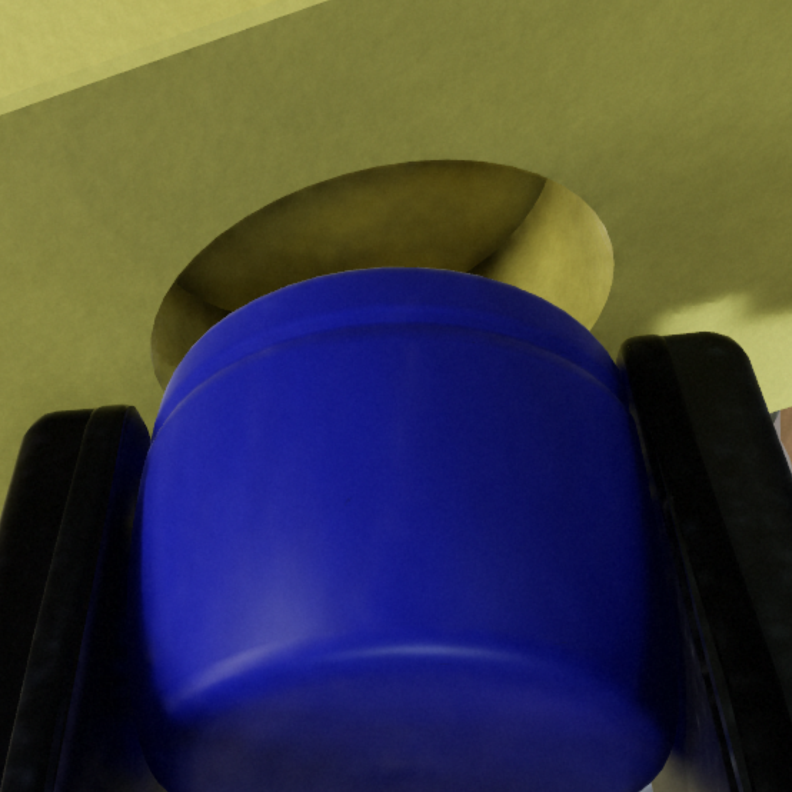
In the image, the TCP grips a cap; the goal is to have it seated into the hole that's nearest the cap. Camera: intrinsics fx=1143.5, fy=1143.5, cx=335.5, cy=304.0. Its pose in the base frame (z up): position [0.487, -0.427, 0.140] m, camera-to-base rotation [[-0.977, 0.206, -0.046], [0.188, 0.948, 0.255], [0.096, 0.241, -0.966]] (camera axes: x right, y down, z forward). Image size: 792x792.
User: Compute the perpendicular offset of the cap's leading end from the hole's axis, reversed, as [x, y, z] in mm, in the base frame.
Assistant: [-1.6, 3.3, -2.6]

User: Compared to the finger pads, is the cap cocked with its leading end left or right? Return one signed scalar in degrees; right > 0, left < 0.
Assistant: 1

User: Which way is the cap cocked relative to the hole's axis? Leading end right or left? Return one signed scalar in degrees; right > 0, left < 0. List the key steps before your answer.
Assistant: Leading end at (392, 413)
20 mm back along its center line: (404, 710)
If it were straight, that would be at (472, 716)
The difference has a component of 63.2 px left
At about 18.33 px/mm, that's 63.2 / 18.33 = 3.4 mm
Its back end leans asin(3.4 / 20) = 10° that way, so its leading end points right
Final answer: 10

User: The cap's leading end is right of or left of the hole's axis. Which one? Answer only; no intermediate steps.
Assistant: Left

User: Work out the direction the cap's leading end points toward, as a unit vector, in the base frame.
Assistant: [-0.18, -0.52, -0.83]

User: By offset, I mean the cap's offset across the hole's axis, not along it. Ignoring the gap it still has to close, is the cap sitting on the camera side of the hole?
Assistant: Yes

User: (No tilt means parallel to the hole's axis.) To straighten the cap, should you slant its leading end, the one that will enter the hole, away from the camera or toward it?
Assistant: toward

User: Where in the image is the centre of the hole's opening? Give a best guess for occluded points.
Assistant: (386, 328)

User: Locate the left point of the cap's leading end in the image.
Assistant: (175, 440)

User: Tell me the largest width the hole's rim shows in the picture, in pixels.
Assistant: 473 px

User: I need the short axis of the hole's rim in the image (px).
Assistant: 274 px

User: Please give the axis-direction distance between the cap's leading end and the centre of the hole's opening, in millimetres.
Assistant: 9.7 mm

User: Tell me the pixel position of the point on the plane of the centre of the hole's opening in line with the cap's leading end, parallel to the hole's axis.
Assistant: (361, 298)

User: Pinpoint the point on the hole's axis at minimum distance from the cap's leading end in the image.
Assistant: (417, 440)

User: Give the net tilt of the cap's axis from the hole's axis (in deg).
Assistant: 12°
